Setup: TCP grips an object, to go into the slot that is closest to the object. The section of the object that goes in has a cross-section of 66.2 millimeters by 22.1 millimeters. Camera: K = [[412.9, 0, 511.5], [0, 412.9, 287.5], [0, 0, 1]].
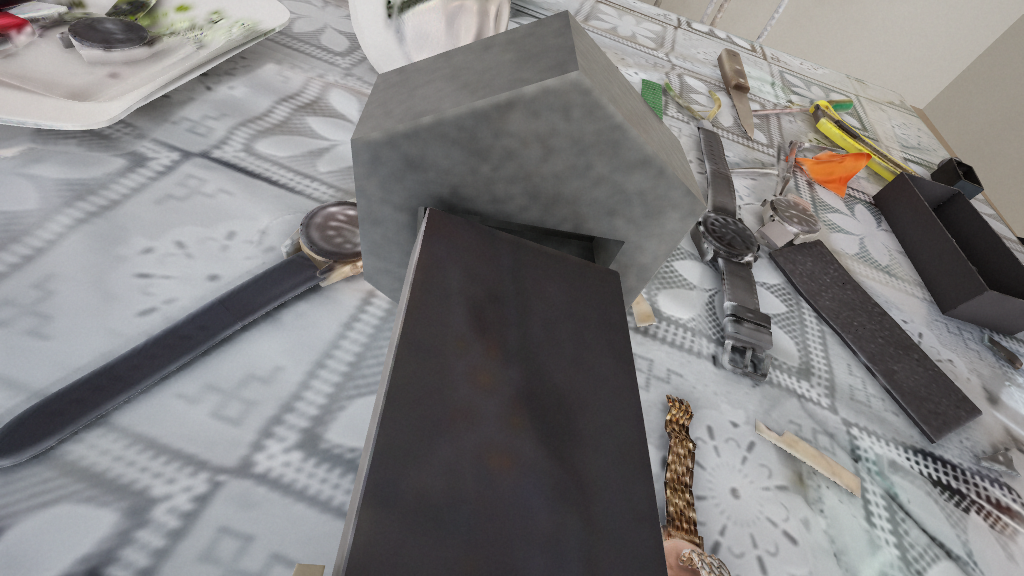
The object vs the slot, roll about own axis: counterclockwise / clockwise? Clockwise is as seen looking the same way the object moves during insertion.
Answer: Clockwise

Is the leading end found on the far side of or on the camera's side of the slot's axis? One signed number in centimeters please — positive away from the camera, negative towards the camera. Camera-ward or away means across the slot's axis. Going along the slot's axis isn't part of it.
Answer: +0.02

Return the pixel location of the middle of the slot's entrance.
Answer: (517, 249)

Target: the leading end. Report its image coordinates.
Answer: (517, 260)

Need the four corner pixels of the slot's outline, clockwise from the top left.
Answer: (418, 205), (625, 241), (598, 283), (415, 256)

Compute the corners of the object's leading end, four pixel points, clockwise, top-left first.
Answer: (428, 204), (620, 270), (585, 304), (411, 250)

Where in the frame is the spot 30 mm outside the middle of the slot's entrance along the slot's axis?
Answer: (518, 324)

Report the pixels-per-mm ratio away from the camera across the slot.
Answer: 2.0

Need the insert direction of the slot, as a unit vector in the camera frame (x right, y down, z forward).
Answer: [0.01, -0.79, 0.61]

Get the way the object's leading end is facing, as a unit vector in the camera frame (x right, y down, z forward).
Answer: [0.05, -0.80, 0.60]

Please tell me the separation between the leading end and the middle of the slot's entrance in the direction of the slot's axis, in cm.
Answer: 0.52

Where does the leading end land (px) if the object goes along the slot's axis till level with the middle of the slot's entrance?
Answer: (517, 249)
